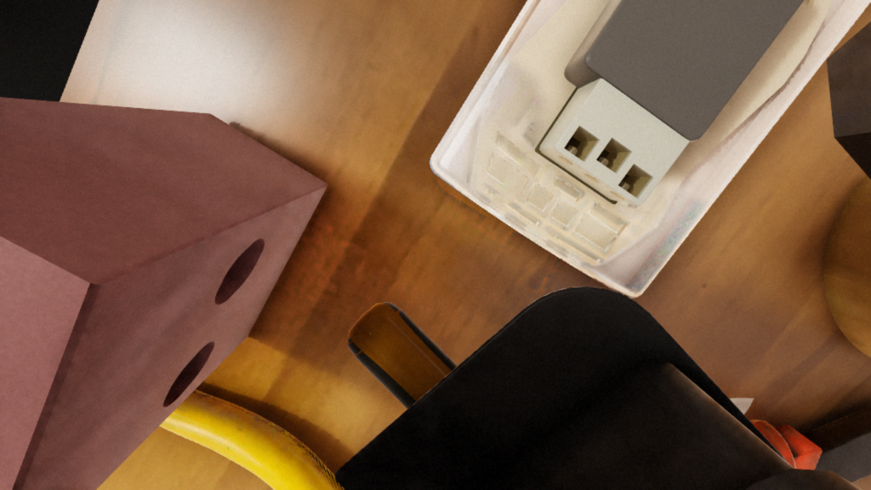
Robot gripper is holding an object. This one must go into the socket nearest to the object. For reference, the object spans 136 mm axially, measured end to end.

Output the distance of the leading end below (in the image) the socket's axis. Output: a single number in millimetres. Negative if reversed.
-4.7
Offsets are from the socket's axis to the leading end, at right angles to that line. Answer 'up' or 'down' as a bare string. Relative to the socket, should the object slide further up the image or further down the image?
down
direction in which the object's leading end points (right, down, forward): [-0.69, -0.72, -0.07]
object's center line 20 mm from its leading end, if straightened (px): [428, 353]
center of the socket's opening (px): [241, 271]
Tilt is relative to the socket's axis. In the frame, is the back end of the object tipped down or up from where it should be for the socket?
down
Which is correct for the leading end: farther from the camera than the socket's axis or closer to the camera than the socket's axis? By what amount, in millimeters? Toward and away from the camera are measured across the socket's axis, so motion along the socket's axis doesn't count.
farther, 1.4 mm
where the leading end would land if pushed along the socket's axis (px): [254, 255]
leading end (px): [361, 315]
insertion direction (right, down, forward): [-0.85, -0.51, -0.12]
